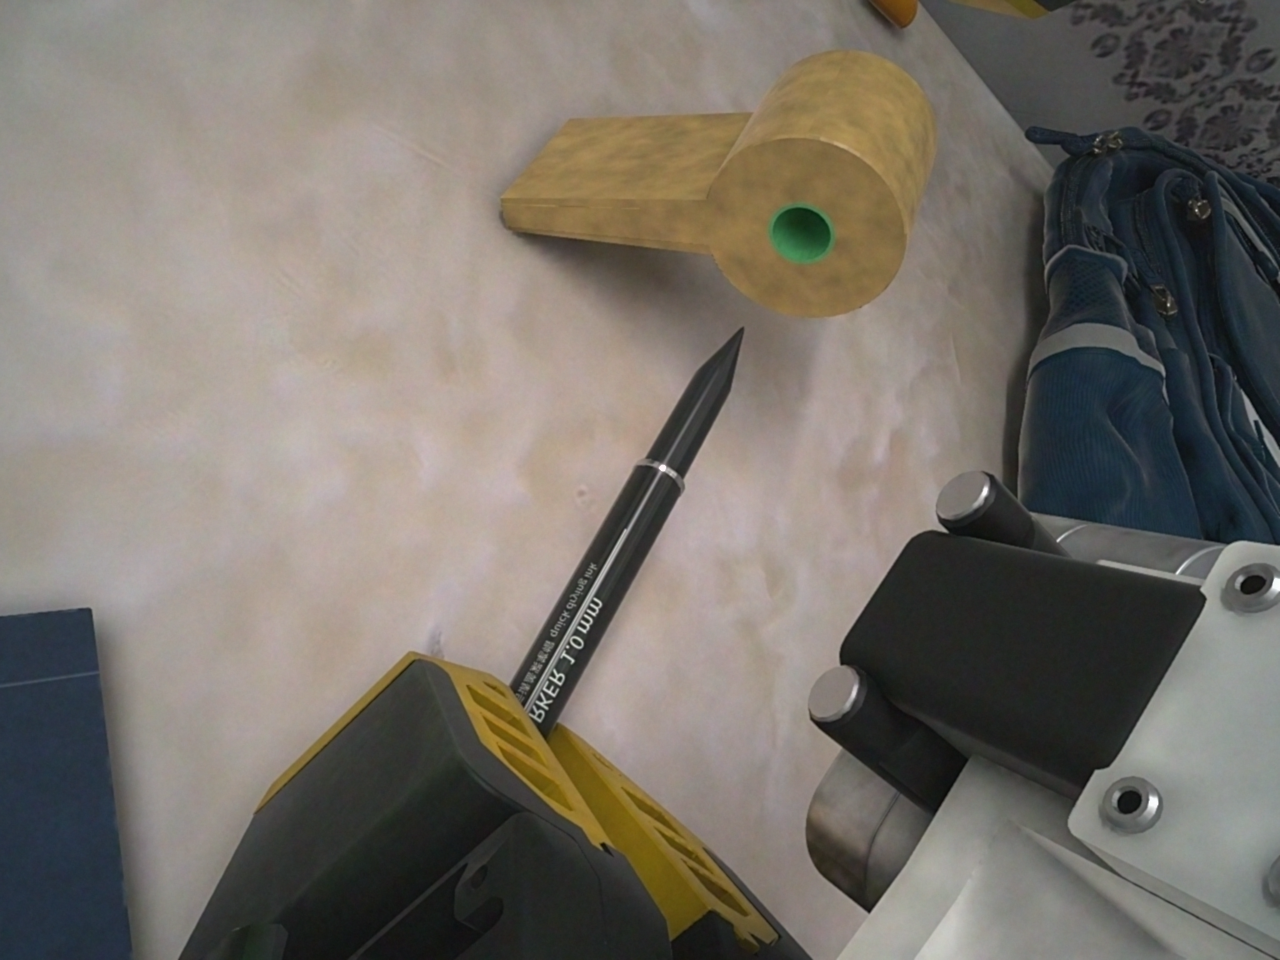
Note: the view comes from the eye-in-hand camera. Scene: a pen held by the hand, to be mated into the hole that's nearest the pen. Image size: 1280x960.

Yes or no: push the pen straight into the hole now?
No. Tilt the pen's rear end 3 degrees to the right and 15 degrees nearer to the camera, pivoting on its leading end. Move the pen 2.9 mm to the right and 7.7 mm nearer to the camera. Then slide it straight in.

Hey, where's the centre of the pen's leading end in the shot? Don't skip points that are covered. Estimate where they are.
(743, 326)

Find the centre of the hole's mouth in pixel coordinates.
(801, 234)

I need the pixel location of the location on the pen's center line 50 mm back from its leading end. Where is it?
(636, 516)

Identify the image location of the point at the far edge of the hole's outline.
(790, 256)

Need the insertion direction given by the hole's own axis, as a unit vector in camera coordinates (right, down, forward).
[0.34, -0.68, 0.64]

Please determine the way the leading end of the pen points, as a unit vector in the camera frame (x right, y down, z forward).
[0.45, -0.79, 0.42]

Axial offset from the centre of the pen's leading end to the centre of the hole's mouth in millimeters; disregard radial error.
28.1 mm

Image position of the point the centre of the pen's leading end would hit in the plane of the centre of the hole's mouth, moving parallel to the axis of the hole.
(777, 255)

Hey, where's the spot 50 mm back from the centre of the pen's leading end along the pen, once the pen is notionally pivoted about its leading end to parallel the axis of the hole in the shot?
(666, 489)

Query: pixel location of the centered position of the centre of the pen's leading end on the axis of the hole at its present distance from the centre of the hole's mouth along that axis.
(768, 305)
